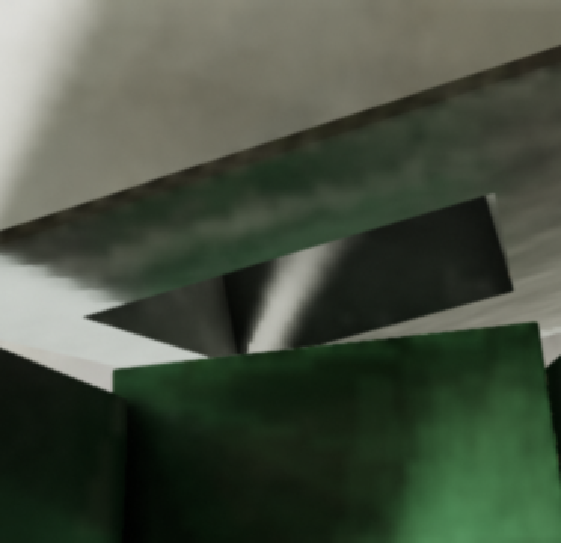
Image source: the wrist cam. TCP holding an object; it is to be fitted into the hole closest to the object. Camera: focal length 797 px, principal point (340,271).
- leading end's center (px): (353,376)
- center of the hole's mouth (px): (335,301)
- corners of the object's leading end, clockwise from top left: (111,368), (538,320), (522,382), (241,410)
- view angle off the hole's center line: 75.6 degrees
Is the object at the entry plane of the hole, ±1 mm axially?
no
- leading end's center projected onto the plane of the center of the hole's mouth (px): (337,305)
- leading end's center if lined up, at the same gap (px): (352,374)
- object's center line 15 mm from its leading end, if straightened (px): (386,519)
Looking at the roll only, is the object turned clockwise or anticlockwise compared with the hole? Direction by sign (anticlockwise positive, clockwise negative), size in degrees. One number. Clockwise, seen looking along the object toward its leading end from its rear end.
-3.9
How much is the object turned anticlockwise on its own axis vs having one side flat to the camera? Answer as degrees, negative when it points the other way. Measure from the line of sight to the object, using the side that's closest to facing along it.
9.0
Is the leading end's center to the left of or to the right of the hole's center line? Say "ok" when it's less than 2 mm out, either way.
ok
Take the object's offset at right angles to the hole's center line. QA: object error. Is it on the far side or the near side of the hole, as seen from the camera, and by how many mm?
Far side, 1.7 mm
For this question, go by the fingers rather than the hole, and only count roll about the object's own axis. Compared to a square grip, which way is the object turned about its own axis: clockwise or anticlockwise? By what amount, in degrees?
anticlockwise, 7.8 degrees
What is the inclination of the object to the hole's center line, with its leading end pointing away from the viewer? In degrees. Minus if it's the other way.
-0.1
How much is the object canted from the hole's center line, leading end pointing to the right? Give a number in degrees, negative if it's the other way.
8.4
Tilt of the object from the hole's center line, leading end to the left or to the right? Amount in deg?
right, 8.4 degrees
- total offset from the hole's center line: 1.7 mm
